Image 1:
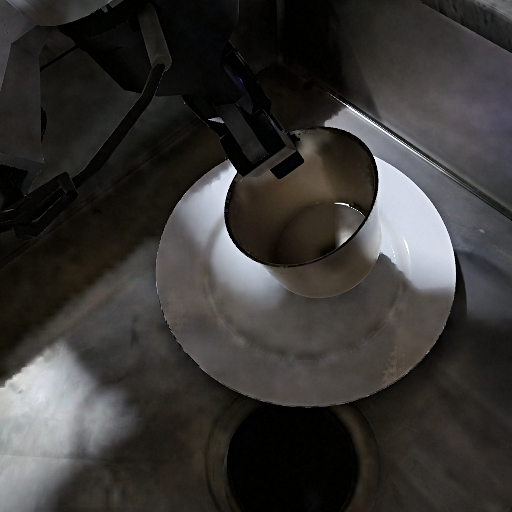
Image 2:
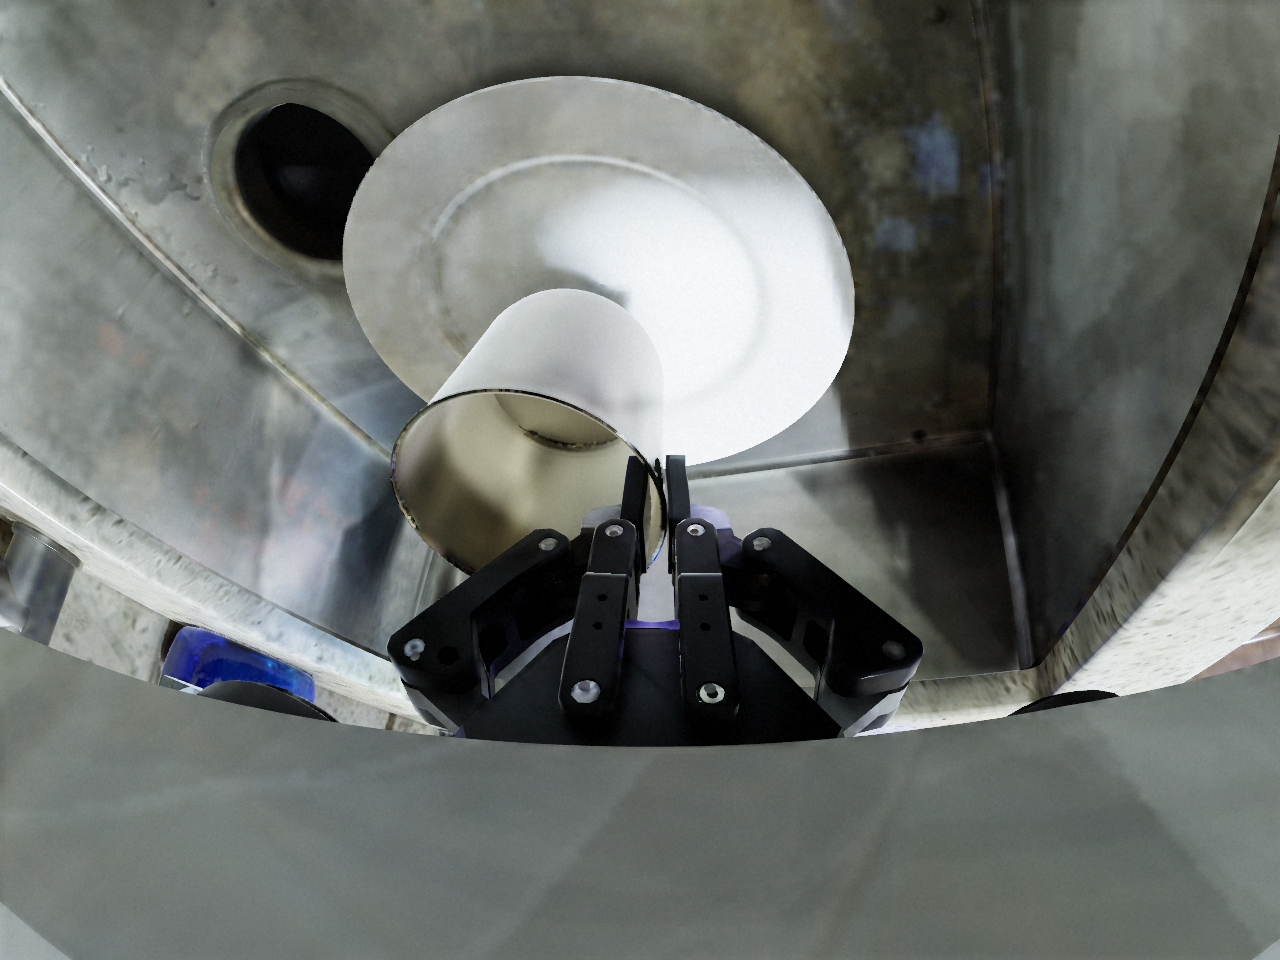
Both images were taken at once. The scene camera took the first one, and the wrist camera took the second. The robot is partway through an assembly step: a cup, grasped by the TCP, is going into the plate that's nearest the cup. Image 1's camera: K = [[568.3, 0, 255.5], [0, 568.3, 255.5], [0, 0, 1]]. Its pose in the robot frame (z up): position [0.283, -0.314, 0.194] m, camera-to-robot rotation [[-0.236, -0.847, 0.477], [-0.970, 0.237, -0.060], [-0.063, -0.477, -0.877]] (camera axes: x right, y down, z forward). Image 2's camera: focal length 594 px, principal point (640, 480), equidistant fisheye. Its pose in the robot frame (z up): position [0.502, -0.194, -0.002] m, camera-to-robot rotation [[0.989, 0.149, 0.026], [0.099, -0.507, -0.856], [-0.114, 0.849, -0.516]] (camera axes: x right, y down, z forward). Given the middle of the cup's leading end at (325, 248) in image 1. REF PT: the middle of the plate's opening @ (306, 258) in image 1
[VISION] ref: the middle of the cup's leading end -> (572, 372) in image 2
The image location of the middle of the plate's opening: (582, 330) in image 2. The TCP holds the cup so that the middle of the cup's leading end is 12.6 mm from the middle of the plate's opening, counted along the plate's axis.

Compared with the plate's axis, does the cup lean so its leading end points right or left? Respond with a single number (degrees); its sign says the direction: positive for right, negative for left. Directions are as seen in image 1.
15.6
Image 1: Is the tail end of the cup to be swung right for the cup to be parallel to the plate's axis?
yes
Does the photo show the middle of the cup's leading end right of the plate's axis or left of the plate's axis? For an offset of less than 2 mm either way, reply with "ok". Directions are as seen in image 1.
right
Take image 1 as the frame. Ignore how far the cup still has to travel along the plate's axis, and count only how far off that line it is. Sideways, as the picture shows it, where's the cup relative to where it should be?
Too far right
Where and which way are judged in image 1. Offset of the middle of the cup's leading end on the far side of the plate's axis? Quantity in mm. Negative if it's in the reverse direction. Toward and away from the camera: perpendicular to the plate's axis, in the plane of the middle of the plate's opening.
3
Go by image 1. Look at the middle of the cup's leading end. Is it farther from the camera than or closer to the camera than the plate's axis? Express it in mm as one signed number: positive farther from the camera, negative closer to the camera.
3
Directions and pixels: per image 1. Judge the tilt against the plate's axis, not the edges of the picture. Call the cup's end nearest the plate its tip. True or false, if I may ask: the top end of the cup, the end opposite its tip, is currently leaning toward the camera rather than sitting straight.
True
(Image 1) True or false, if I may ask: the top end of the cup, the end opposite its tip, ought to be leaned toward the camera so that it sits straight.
False
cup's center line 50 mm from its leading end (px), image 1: (307, 215)
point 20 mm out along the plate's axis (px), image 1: (307, 245)
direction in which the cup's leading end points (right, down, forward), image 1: [0.33, 0.42, 0.84]
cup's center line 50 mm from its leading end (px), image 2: (553, 446)
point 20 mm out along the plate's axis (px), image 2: (573, 365)
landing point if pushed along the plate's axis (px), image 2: (577, 351)
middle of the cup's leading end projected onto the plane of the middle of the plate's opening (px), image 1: (324, 256)
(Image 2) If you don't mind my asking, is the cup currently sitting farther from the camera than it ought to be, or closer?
farther
